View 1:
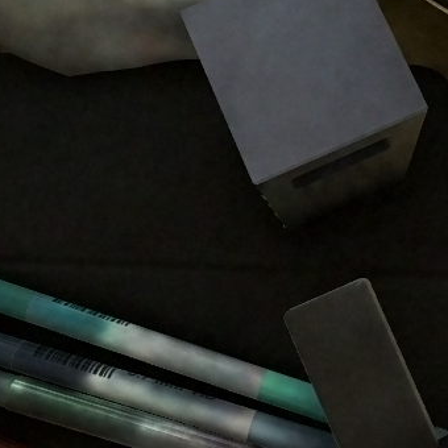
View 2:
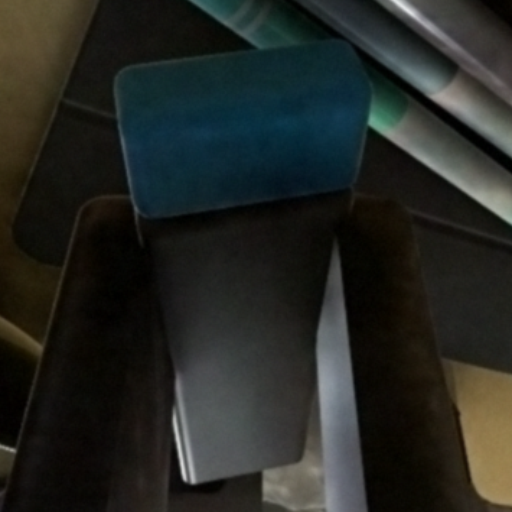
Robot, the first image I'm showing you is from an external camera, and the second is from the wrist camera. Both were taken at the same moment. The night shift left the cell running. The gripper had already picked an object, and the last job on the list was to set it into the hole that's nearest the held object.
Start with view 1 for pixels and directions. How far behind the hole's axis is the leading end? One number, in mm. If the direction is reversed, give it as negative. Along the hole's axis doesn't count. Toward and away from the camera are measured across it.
-6.3

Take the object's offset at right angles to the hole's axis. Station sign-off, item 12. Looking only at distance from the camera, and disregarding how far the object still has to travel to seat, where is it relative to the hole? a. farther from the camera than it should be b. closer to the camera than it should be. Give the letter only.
b

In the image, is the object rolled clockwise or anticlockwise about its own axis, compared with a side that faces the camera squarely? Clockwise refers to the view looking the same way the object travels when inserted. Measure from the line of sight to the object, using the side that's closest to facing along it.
Anticlockwise

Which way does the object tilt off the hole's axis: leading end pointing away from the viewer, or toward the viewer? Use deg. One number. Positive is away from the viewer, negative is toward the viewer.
-5.0

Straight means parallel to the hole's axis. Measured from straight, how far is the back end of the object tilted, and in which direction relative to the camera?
5.0°, away from the camera

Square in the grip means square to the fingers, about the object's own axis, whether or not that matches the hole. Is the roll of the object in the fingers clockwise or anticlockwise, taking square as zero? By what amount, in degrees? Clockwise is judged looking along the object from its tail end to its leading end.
13.3° anticlockwise

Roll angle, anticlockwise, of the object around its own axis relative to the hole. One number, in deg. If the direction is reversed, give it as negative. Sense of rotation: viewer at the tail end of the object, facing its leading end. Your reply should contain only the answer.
+12.7

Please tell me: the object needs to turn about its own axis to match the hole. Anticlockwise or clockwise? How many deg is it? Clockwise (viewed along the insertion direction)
12.7° clockwise

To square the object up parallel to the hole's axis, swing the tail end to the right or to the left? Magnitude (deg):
0.3° right
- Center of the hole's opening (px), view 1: (342, 163)
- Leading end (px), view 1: (324, 294)
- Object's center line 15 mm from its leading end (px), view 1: (354, 364)
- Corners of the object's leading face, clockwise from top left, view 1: (279, 314), (288, 309), (368, 274), (362, 278)
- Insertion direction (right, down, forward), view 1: [-0.41, -0.90, 0.18]
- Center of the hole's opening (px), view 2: (161, 456)
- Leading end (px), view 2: (240, 453)
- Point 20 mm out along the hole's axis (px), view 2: (149, 421)
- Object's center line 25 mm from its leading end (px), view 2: (240, 376)
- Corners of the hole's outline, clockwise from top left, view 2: (102, 421), (226, 423), (224, 493), (93, 490)
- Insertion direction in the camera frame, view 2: [0.02, 0.58, 0.81]
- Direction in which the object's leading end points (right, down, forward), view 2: [0.01, 0.65, 0.76]
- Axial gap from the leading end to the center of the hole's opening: 24.2 mm
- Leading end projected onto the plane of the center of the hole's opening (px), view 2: (240, 492)
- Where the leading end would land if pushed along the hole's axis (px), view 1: (277, 185)
